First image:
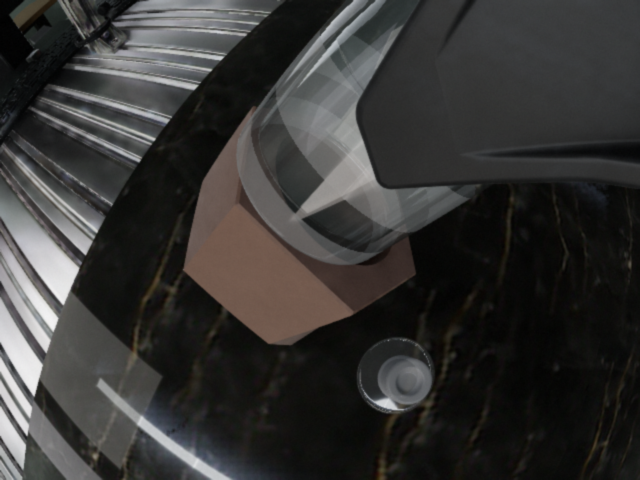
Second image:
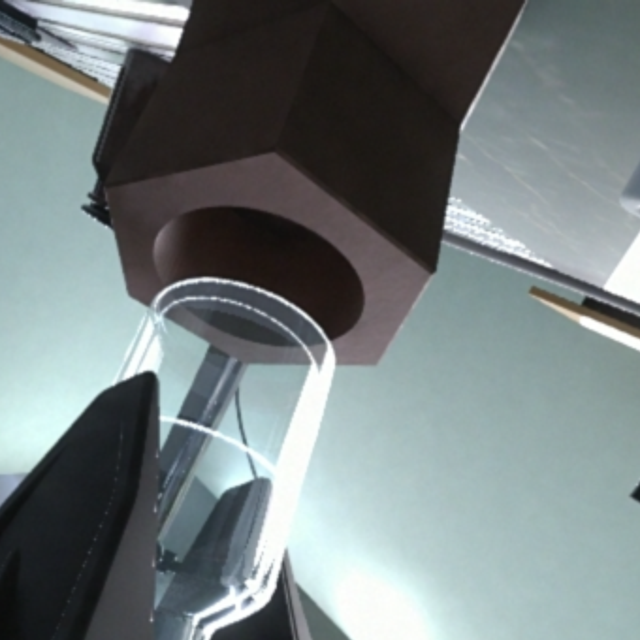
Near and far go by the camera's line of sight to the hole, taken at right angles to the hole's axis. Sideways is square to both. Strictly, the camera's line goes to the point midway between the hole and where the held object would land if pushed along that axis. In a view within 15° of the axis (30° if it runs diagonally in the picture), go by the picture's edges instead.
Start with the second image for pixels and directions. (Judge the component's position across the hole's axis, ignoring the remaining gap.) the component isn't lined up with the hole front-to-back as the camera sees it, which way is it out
back, away from the camera
